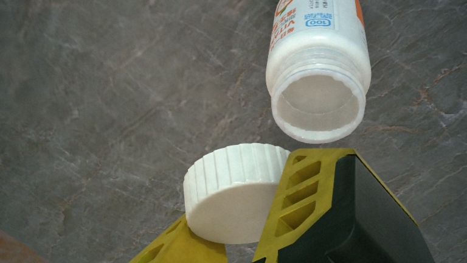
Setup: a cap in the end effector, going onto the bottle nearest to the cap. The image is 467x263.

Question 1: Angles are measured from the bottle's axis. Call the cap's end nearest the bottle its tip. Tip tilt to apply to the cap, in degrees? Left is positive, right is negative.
-15°
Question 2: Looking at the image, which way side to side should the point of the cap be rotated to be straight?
Right
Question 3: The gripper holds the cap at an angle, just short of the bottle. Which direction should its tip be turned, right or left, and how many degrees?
Right, 15 degrees
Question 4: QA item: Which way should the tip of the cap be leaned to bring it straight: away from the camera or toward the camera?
The tip should be leaned 12° away from the camera.
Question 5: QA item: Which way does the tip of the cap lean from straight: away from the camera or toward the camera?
The tip leans 12° toward the camera.
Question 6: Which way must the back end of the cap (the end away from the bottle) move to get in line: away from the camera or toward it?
Toward it
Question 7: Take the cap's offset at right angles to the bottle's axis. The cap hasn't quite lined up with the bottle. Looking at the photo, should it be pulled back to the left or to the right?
It should be pulled back to the right.
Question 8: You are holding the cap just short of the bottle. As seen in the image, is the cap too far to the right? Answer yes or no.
No
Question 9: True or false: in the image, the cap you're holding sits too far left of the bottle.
True
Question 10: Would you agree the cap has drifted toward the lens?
No
